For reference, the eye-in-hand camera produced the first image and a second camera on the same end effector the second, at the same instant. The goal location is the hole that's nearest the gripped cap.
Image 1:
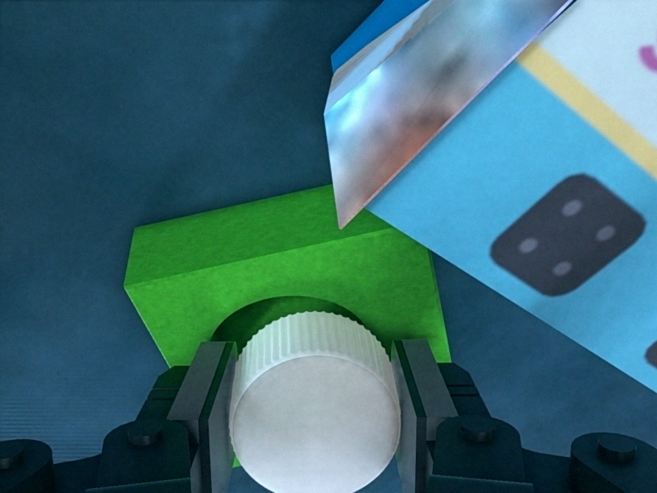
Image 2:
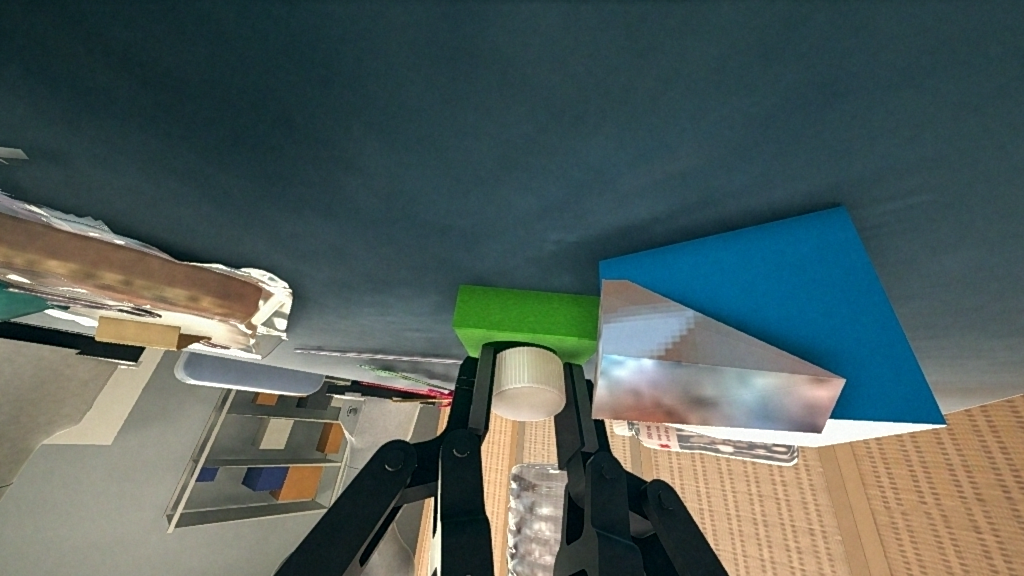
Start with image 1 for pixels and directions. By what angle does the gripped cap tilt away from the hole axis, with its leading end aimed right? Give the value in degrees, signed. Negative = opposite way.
1
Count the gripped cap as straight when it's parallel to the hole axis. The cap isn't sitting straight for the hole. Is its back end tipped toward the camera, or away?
Toward
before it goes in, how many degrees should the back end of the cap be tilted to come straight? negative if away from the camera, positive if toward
-22°
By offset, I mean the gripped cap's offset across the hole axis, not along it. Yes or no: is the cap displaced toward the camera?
No
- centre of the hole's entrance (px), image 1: [290, 354]
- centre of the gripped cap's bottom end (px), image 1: [313, 384]
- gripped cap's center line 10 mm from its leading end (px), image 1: [314, 409]
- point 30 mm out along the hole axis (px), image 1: [296, 482]
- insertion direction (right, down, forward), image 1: [-0.07, -0.65, 0.75]
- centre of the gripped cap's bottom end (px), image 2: [526, 367]
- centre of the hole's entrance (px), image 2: [519, 351]
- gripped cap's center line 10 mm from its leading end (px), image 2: [526, 388]
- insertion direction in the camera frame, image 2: [0.09, -0.90, 0.42]
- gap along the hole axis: 0.65 cm
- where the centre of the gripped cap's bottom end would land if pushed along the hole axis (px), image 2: [527, 353]
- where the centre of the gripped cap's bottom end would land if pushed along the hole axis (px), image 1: [311, 359]
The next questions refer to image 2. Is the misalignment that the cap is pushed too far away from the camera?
Yes
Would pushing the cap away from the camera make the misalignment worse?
Yes
